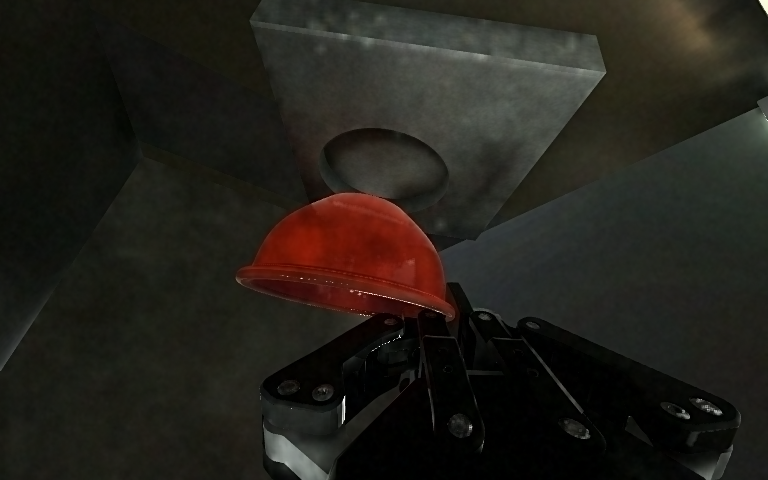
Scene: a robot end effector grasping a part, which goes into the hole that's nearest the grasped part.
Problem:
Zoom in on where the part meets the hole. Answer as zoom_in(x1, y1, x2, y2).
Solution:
zoom_in(270, 70, 540, 340)
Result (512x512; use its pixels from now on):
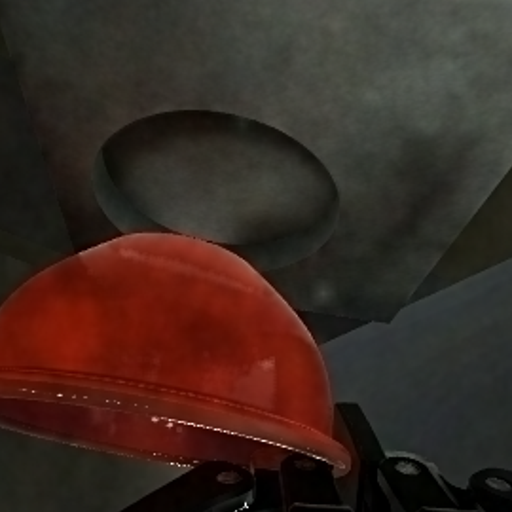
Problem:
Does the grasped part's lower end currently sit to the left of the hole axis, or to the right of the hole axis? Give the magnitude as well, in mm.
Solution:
left, 6.3 mm
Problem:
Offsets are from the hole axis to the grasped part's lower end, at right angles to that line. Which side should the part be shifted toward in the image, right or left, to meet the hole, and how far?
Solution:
Right, 6.3 mm
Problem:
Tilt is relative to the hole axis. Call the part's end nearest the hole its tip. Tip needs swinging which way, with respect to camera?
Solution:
Away from the camera.
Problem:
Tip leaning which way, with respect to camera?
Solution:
Toward the camera.
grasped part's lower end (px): [181, 270]
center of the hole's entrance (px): [214, 207]
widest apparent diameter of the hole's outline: 251 px
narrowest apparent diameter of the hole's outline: 157 px
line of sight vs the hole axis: 53°
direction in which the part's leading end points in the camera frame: [0.16, -0.93, 0.33]
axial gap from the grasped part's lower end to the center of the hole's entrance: 25.2 mm
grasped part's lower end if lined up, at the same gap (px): [201, 273]
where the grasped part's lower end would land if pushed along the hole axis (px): [194, 204]
